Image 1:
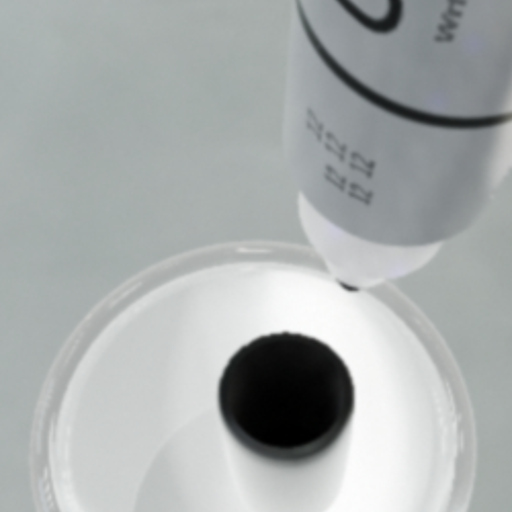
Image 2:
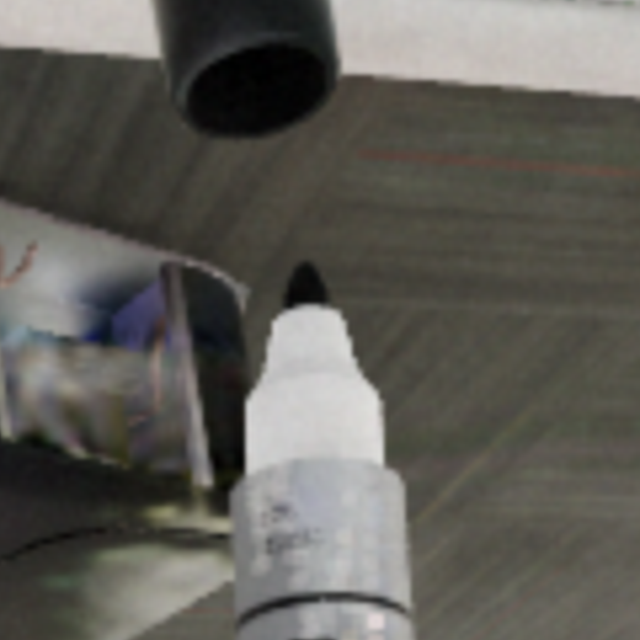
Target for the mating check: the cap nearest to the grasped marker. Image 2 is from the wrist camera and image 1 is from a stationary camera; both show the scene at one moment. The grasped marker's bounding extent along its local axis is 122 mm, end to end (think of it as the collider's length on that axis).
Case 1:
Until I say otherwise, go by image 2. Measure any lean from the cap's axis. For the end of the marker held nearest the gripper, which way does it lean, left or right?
left

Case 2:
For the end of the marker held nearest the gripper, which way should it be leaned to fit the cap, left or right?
right

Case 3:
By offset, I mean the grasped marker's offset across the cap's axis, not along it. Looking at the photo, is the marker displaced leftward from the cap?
No

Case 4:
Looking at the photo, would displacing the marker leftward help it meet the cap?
Yes

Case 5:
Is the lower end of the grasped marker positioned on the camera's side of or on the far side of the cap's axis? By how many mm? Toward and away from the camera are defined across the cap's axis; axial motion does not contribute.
Far side, 9.1 mm

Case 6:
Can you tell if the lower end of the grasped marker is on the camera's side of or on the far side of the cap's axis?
Far side
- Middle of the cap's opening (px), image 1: (286, 392)
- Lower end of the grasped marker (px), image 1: (349, 284)
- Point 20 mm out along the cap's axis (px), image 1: (283, 314)
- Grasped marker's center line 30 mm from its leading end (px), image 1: (414, 87)
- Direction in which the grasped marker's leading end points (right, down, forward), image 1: [-0.14, 0.24, 0.96]
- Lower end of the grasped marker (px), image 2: (304, 264)
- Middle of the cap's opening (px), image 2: (256, 90)
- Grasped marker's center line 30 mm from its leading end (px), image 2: (319, 551)
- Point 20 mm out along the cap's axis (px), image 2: (290, 271)
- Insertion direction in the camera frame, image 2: [-0.10, -0.93, 0.36]
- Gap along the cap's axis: 14.1 mm
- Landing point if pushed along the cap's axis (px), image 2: (281, 142)
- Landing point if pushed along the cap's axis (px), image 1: (341, 342)

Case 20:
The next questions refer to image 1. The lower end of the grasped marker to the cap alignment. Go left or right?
Left

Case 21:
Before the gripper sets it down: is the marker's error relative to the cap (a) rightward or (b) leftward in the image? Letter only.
a

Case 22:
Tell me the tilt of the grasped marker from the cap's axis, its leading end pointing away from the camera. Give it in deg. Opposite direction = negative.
5
